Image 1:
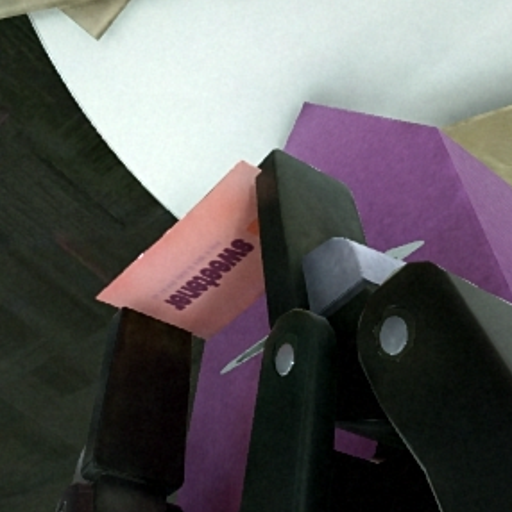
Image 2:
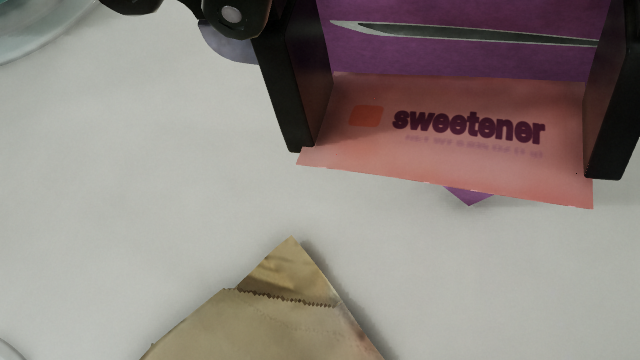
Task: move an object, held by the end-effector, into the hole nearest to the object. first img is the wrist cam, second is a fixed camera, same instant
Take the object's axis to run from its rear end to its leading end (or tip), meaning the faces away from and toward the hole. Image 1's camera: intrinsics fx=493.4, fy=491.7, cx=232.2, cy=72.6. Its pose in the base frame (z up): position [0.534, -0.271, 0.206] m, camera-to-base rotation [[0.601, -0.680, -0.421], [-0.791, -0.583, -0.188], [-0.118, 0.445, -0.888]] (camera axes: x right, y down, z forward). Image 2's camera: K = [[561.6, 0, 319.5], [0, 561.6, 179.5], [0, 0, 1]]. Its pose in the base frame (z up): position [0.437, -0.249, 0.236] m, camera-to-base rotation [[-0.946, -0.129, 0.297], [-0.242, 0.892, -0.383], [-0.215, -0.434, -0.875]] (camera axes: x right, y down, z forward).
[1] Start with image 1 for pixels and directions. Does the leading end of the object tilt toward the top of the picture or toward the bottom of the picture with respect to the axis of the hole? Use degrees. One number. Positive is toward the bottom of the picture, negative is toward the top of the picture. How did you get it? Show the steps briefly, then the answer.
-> Leading end at x=273, y=287
30 mm back along its center line: x=171, y=243
If it were straight, that would be at x=177, y=225
The difference has a component of 17.9 px toward the bottom of the picture
At about 4.41 px/mm, that's 17.9 / 4.41 = 4.1 mm
Its rear end leans asin(4.1 / 30) = 8° that way, so its leading end points toward the top of the picture
=> -8

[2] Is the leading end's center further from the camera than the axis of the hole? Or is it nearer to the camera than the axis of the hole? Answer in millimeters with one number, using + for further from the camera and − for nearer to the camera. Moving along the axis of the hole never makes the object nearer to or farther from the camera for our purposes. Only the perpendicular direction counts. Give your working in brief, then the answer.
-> Image 1: leading end at x=273, y=287, hole at x=307, y=315
Image 2: leading end at x=453, y=74, hole at x=477, y=33
Let g be the gap along the axis, d the offset away from image 1's camera, and s the offset downward in image 1
s ≈ -1.4 mm
In image 1 it looks 10.3 mm out along the axis: 0.85 g + 0.53 d = 10.3
In image 2 it looks -4.3 mm across the axis (right is positive): 0.75 d + 0.67 s = -4.3
Solving: g = 14.9 mm, d = -4.5 mm
=> -4.5

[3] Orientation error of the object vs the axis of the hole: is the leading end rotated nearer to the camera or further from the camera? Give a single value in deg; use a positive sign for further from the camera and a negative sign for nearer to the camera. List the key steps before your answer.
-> If it were straight, the object would be seen about 62° from end-on
It's seen about 58° from end-on
Its rear end leans 62 - 58 = 4° nearer to the camera, so its leading end points further from the camera
=> +4

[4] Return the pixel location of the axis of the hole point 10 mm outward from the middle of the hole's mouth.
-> x=278, y=297

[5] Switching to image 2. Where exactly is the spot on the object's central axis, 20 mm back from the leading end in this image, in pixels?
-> x=443, y=137

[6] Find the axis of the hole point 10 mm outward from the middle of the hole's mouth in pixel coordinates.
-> x=472, y=65

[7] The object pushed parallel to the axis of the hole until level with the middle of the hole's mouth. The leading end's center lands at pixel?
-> x=461, y=27

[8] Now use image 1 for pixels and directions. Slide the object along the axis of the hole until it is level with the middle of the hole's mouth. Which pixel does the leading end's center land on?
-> x=318, y=316

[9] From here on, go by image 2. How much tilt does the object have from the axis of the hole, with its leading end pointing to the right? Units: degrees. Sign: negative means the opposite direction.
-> -1
